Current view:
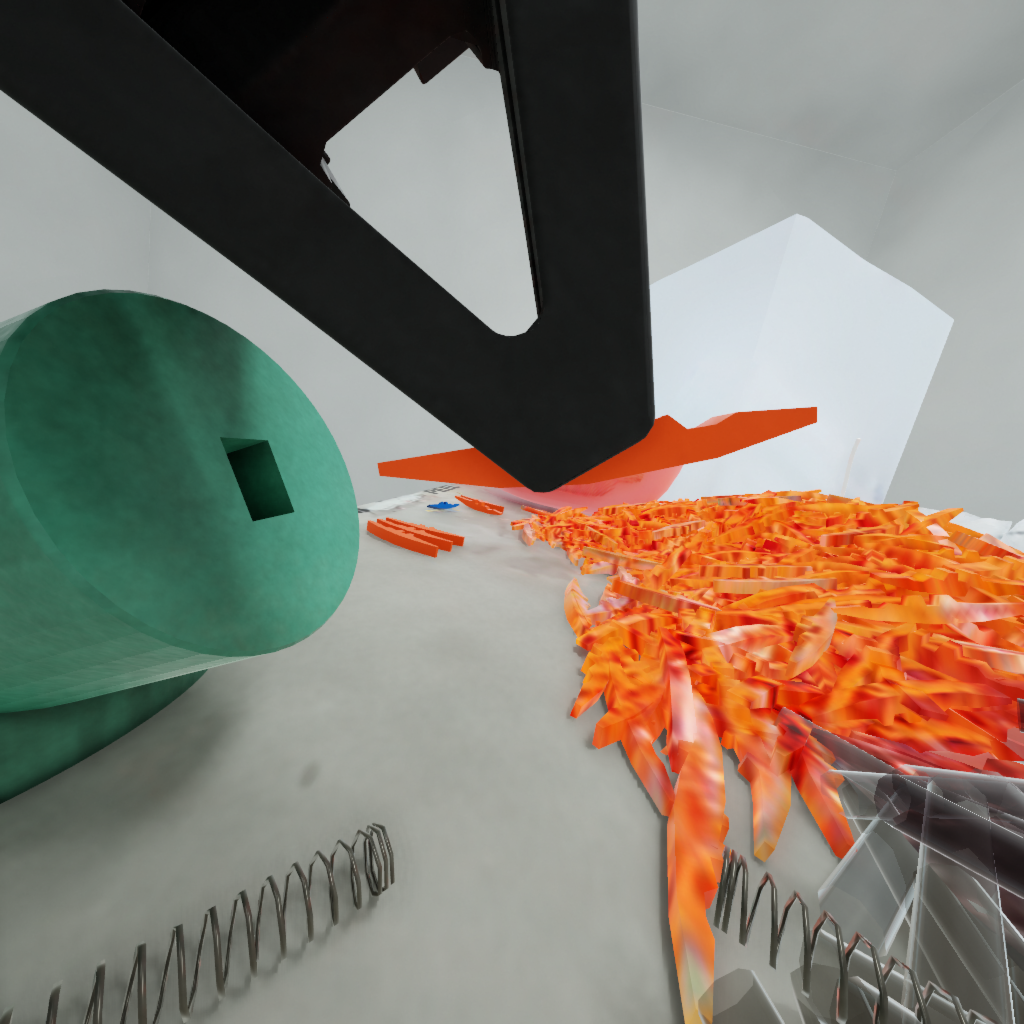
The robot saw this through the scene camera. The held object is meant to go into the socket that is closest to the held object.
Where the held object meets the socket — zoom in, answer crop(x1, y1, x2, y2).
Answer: crop(100, 270, 580, 750)
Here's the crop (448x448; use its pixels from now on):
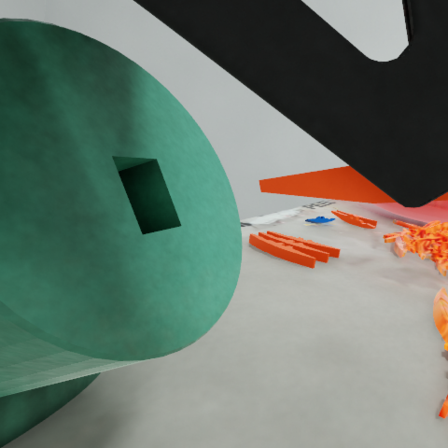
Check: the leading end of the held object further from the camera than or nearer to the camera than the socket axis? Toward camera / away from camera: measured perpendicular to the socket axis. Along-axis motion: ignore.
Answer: nearer
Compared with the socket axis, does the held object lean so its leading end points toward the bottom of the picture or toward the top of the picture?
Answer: up
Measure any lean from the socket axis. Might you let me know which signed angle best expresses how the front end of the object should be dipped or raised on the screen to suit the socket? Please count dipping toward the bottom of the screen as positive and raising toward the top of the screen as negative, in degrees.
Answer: +8.2°
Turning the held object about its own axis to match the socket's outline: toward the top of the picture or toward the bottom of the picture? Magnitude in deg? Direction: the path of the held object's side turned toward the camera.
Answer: 0.9° up
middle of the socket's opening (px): [150, 194]
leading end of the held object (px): [269, 186]
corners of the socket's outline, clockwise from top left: [111, 156], [156, 158], [181, 226], [142, 234]
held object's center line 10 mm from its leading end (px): [341, 176]
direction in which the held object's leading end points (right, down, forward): [-0.99, 0.12, 0.10]
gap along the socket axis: 20.9 mm
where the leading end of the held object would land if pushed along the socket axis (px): [132, 227]
